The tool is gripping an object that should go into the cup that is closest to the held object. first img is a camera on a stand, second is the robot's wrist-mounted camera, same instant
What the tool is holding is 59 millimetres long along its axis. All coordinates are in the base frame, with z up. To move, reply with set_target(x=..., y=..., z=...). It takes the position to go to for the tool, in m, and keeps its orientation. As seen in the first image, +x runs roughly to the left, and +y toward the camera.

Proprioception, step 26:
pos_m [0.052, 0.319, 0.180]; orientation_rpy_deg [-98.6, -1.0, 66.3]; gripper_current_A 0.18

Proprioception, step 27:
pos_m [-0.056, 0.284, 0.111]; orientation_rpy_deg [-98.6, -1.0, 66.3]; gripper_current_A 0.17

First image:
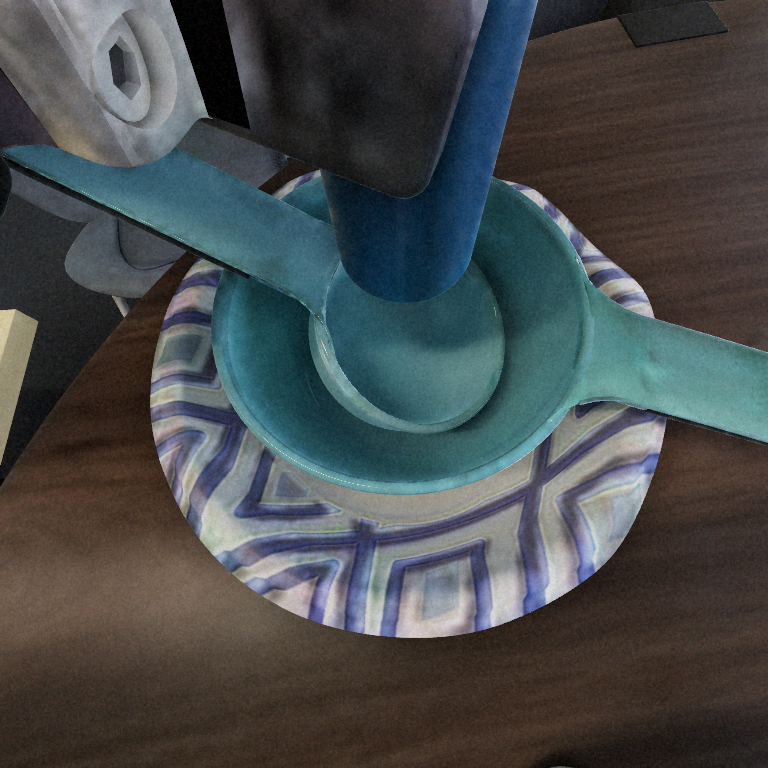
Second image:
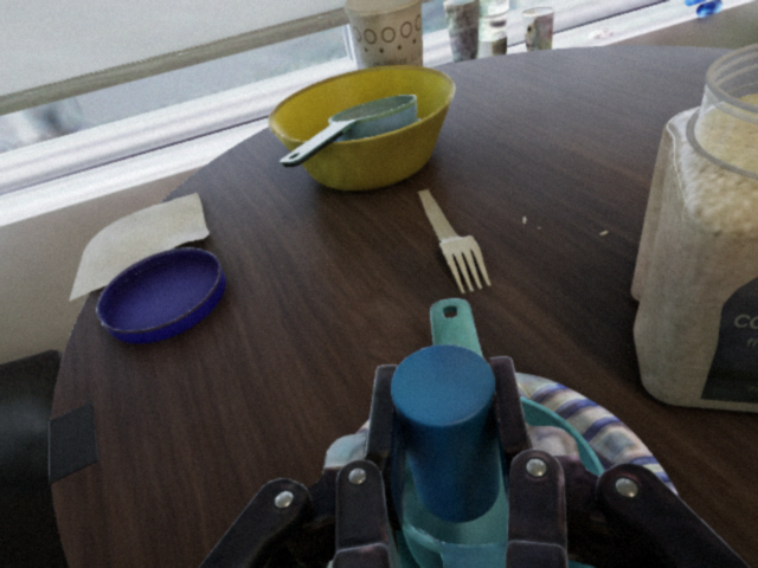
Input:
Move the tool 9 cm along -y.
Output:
set_target(x=-0.056, y=0.194, z=0.111)

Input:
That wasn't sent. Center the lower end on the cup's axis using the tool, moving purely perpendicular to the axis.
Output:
set_target(x=-0.054, y=0.293, z=0.111)
